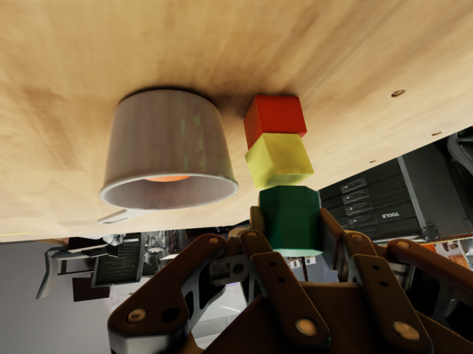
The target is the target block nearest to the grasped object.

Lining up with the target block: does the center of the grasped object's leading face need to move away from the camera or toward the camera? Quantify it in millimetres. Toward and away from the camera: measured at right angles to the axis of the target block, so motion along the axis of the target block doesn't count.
Can't tell exactly from this view: somewhere between 3.0 mm toward and 8.0 mm away. A closer look or another angle would help.

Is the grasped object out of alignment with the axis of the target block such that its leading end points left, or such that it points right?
Right

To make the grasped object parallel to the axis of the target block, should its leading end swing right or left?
Left

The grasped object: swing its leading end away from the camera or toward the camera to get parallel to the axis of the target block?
Toward

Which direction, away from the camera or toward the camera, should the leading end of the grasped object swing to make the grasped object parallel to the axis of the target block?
Toward

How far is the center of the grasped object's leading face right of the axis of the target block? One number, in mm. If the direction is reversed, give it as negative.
0.3
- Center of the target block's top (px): (283, 183)
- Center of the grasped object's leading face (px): (286, 195)
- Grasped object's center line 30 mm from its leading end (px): (289, 241)
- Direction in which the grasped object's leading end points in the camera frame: [0.02, -0.92, 0.40]
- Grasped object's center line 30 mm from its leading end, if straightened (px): (295, 241)
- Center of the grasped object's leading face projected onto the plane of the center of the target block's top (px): (284, 182)
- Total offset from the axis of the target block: 0.8 mm
